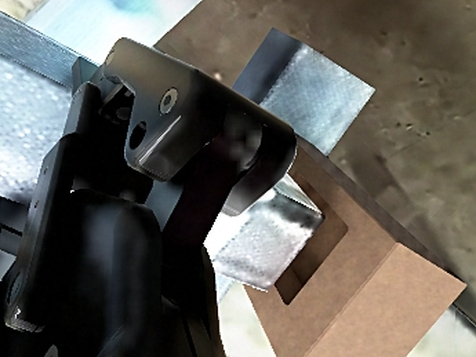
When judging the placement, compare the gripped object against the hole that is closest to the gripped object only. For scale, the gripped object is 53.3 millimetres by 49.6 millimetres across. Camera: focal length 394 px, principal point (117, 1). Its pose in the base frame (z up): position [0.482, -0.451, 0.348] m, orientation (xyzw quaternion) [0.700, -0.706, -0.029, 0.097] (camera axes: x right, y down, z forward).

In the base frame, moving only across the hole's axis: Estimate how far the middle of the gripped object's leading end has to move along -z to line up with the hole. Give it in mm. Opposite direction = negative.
-4
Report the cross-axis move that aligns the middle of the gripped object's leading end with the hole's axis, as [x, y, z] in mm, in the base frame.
[1.5, -1.1, 4.1]
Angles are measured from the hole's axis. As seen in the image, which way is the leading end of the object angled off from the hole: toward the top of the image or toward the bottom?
top
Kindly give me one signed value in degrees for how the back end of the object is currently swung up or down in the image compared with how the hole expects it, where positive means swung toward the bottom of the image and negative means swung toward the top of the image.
+4.0°
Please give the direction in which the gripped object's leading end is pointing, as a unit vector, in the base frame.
[-0.55, -0.82, -0.18]
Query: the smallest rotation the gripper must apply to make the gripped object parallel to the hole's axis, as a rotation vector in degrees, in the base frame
[-8, 6, 0]
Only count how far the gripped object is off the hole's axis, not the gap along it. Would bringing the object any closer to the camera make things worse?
No
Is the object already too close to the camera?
No
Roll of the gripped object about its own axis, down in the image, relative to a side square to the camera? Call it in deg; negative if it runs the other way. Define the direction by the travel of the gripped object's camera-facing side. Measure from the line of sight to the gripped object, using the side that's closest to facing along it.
26.6
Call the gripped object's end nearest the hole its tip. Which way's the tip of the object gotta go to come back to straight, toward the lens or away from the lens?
Toward
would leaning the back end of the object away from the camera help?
yes
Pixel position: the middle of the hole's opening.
(292, 231)
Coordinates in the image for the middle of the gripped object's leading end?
(268, 218)
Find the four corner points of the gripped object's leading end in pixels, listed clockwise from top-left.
(269, 155), (327, 216), (265, 293), (220, 219)
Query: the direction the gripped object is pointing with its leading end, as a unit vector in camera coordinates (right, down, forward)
[0.80, 0.50, 0.35]
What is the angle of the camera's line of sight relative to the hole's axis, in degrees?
46.1 degrees
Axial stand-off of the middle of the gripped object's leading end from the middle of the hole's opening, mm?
14 mm
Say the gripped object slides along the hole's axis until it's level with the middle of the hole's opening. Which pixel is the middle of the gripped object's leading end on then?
(286, 229)
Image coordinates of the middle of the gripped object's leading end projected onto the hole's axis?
(273, 220)
